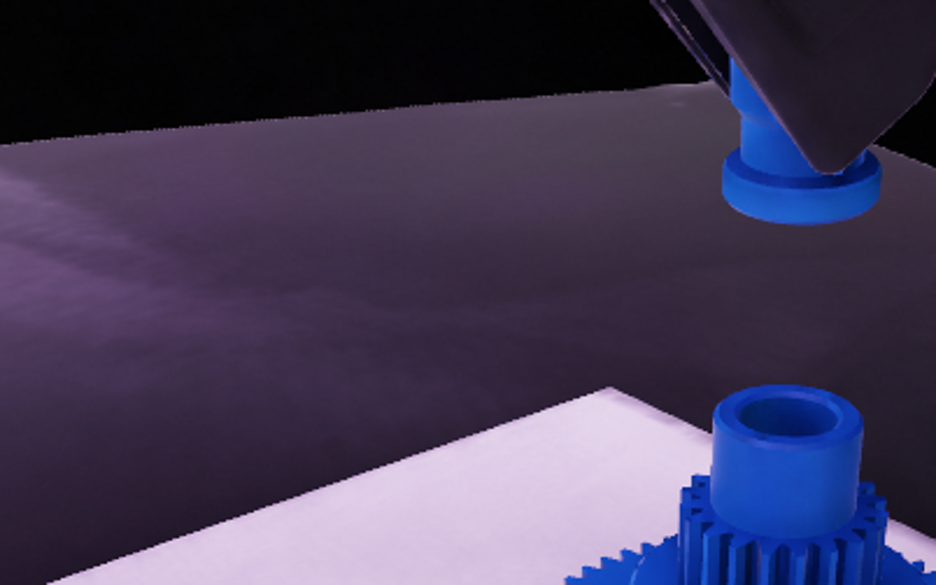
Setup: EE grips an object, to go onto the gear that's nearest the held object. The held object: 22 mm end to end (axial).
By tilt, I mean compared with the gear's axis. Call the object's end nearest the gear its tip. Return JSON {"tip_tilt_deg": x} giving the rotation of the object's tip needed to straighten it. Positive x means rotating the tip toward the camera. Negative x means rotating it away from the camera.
{"tip_tilt_deg": 6}

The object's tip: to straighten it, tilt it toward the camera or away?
Toward, by 6°.
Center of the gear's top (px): x=788, y=413
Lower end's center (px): x=800, y=196
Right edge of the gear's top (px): x=865, y=417
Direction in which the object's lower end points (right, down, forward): [0.02, 0.83, 0.56]
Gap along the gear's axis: 2.2 cm
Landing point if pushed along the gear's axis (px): x=786, y=413
